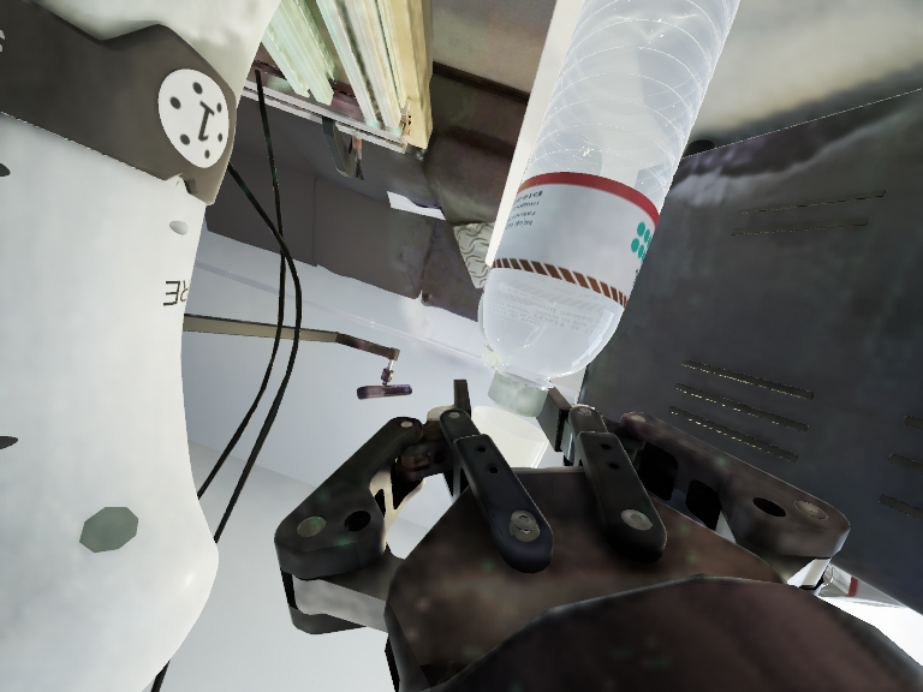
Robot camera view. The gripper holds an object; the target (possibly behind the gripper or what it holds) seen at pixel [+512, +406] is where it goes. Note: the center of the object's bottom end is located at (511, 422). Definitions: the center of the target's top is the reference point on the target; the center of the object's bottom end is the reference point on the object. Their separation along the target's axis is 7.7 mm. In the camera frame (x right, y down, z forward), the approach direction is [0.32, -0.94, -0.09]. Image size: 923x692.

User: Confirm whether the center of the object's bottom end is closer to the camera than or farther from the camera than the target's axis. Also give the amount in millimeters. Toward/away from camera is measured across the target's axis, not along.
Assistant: Unclear from this view: somewhere between 10.0 mm closer and 2.0 mm farther. I'd look again from closer, or from another side.
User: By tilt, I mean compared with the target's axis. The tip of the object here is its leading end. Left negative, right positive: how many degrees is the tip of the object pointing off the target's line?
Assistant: 2°
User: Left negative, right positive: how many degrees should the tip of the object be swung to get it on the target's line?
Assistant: -2°
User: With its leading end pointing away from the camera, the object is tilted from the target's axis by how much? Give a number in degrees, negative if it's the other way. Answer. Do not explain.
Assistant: 1
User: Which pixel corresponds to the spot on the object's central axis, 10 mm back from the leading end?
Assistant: (503, 441)
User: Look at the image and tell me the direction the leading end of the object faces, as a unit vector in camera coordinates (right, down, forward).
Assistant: [0.35, -0.93, -0.07]
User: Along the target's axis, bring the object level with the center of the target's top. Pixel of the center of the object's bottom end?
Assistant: (516, 408)
